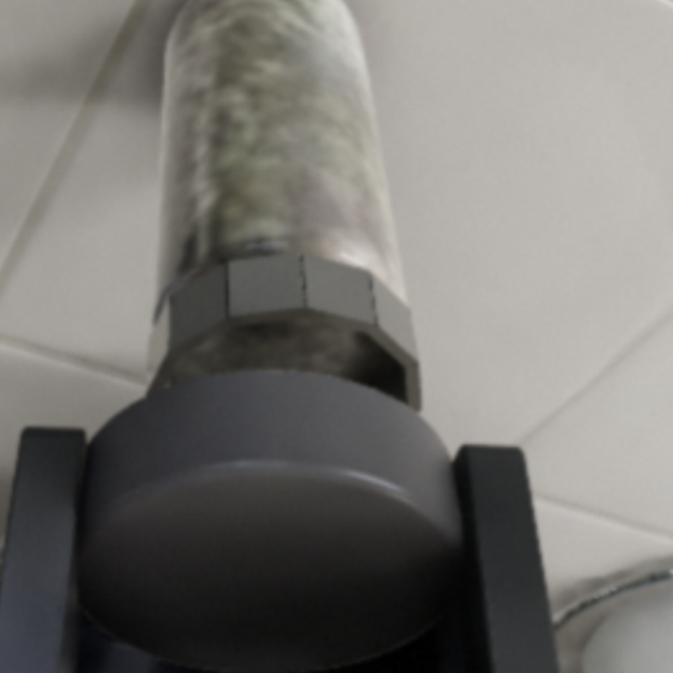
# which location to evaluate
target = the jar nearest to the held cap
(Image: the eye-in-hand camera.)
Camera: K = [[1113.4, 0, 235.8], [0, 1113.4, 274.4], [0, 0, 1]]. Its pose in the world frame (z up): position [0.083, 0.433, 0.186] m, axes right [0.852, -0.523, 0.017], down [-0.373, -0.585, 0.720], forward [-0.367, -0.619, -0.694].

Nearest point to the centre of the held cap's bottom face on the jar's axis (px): [293, 541]
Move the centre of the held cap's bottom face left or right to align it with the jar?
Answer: Right
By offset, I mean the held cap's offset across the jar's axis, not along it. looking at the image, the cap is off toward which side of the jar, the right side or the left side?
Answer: the left side
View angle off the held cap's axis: 56°
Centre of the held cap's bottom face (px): [264, 489]
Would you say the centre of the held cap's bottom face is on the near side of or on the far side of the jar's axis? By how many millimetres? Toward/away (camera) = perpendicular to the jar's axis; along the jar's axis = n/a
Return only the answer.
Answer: 12 mm to the near side
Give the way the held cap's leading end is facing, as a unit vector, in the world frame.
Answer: [0.01, -0.02, -1.00]
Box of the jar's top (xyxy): [147, 309, 422, 481]
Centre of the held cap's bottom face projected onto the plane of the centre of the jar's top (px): [259, 348]
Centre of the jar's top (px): [285, 403]
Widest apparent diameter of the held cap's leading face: 376 px
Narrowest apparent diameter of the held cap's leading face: 216 px
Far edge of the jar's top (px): [288, 481]
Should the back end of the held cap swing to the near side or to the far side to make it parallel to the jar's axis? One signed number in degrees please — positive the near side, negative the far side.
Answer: -1
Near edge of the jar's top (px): [281, 309]
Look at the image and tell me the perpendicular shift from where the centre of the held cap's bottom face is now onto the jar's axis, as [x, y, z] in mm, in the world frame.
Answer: [-3.0, -12.4, 0.0]
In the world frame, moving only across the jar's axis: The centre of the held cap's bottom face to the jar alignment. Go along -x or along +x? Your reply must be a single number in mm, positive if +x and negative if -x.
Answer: -3
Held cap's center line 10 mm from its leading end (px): [266, 563]
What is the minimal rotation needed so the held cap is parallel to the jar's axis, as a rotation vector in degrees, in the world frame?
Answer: [1, 0, 0]
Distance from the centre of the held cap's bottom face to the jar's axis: 13 mm
